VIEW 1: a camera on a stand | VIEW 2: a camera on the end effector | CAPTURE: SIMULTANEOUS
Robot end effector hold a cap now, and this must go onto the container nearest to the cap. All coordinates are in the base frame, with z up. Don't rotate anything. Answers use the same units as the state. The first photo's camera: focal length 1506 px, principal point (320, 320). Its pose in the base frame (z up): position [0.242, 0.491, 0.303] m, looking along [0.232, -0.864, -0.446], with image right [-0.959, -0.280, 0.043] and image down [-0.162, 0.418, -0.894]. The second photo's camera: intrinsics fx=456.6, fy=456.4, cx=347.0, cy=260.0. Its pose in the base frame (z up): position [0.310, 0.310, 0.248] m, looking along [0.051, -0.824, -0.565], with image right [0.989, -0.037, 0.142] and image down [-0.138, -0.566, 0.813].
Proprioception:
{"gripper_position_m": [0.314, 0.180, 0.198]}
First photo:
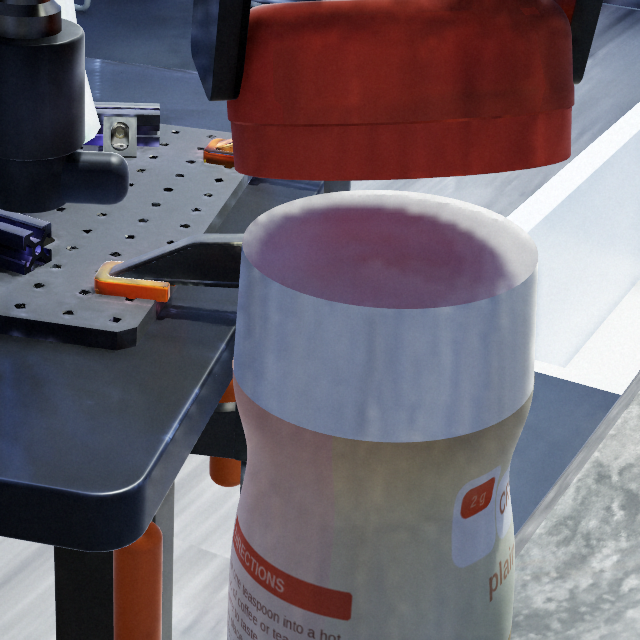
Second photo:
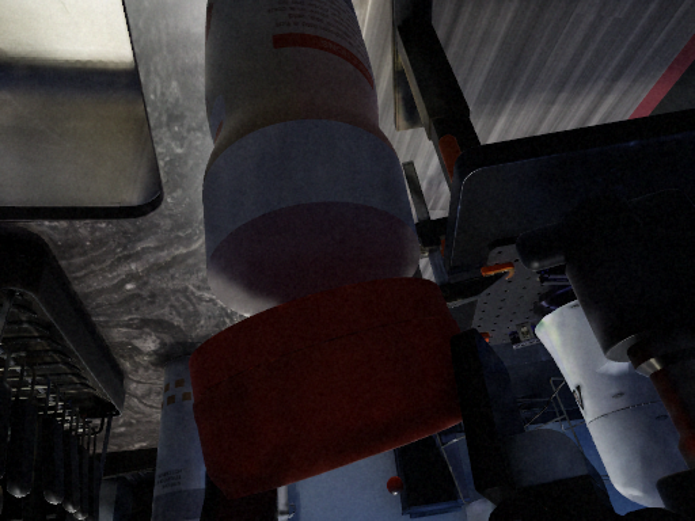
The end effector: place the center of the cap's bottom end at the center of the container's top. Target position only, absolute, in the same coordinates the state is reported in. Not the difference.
[0.315, 0.180, 0.179]
